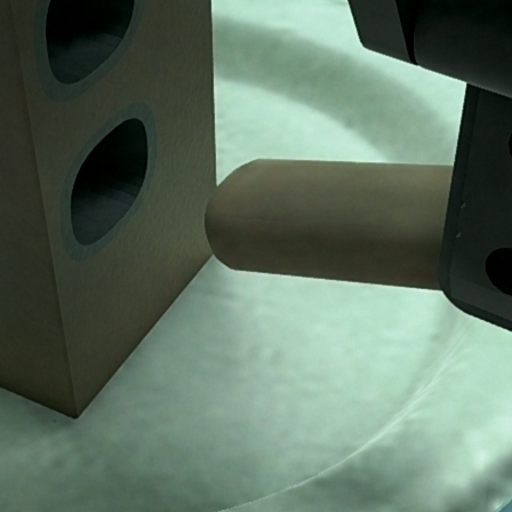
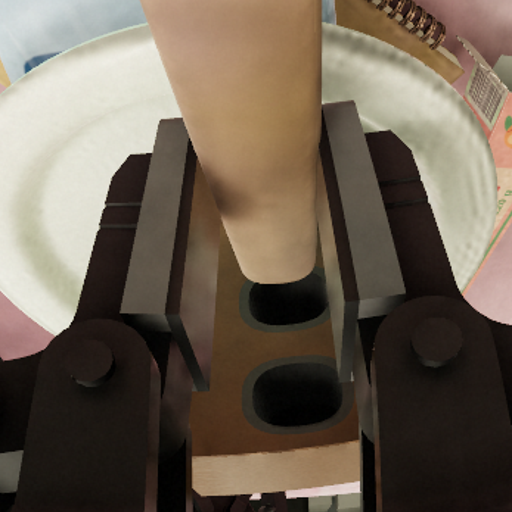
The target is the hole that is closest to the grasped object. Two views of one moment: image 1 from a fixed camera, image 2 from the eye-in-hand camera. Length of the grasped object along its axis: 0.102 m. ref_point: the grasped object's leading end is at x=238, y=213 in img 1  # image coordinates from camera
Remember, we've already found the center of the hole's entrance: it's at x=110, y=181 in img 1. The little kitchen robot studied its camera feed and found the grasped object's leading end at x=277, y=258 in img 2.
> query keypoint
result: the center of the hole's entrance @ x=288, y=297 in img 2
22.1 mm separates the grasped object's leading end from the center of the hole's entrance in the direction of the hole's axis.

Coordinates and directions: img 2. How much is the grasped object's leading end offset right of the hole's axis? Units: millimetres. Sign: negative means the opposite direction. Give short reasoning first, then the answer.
Leading end at x=277, y=258, hole at x=288, y=297
Gap along the axis ≈ 22.1 mm
Pushed straight in, it lands at x=287, y=304
Its miss has a component of 2.1 px left
Scale that way ≈ 3.75 px/mm
Offset = 2.1 / 3.75 = 0.6 mm
Answer: -0.6
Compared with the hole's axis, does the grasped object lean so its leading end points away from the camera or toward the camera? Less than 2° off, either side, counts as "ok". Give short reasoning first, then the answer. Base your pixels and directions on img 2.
Leading end at x=277, y=258
50 mm back along its center line: x=263, y=171
If it were straight, that would be at x=242, y=96
The difference has a component of 64.0 px toward the camera
At about 3.76 px/mm, that's 64.0 / 3.76 = 17.0 mm
Its rear end leans asin(17.0 / 50) = 20° that way, so its leading end points away from the camera
Answer: Away
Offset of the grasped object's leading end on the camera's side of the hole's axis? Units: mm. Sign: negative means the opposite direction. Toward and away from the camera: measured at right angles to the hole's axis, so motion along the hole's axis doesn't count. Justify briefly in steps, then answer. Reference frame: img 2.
Img 2: leading end at x=277, y=258, hole at x=288, y=297
Img 1: leading end at x=238, y=213, hole at x=110, y=181
Let g be the gap along the axis, d the offset away from img 2's camera, and s the offset to the right in img 2
s ≈ -0.6 mm
In img 2 it looks 9.9 mm out along the axis: 0.54 g + 0.84 d = 9.9
In img 1 it looks 18.9 mm out along the axis: 0.89 g + 0.35 d - 0.3 s = 18.9
Solving: g = 21.9 mm, d = -2.3 mm
Answer: 2.3
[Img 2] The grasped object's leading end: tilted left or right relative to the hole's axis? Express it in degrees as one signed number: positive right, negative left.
-1
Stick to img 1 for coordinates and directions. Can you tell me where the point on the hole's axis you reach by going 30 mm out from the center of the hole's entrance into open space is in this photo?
x=285, y=243
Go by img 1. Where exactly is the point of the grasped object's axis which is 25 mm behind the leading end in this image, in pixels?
x=387, y=223
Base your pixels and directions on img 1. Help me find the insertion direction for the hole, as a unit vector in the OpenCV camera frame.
[-0.89, -0.35, 0.31]
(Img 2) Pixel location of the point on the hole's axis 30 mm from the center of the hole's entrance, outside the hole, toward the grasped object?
x=274, y=231
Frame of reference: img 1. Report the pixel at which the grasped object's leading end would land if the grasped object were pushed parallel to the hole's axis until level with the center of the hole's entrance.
x=110, y=168
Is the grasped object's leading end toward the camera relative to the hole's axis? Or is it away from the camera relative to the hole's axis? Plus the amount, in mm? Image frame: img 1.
Toward, 1.3 mm
